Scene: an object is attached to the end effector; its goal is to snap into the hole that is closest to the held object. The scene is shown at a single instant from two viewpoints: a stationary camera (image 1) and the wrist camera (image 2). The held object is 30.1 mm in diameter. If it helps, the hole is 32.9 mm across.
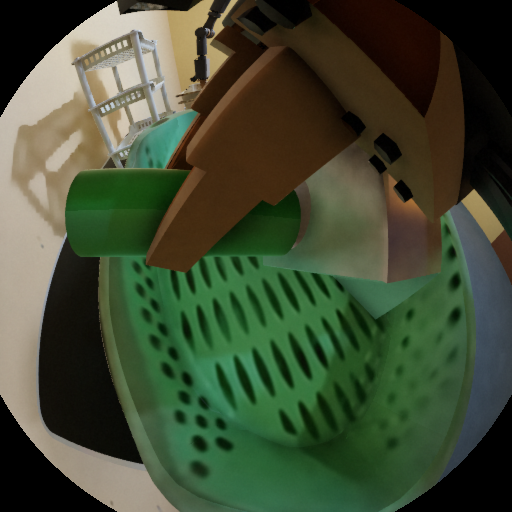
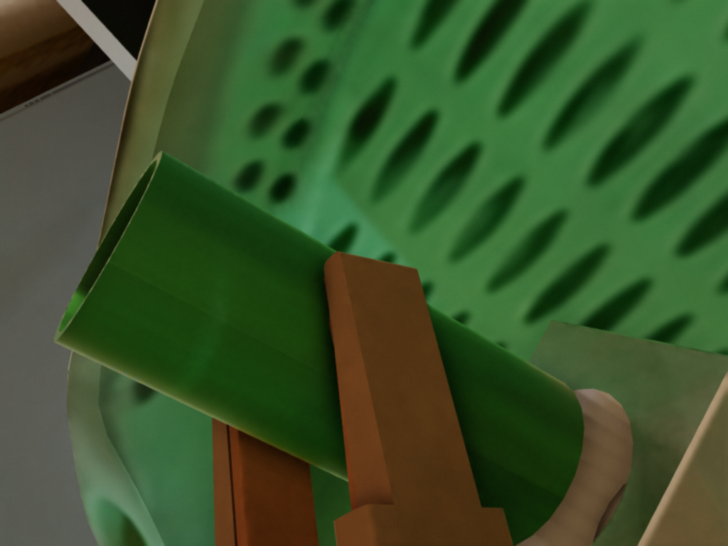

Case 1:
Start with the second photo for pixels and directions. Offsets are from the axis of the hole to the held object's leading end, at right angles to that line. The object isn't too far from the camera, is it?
Yes, it is.
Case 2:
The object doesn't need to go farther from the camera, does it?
No, it doesn't.
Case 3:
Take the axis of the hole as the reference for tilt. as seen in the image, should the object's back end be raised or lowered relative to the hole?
it should be raised.
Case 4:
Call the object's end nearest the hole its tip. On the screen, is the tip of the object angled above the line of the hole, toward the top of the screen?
Yes
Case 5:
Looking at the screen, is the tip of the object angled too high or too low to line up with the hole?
Too high
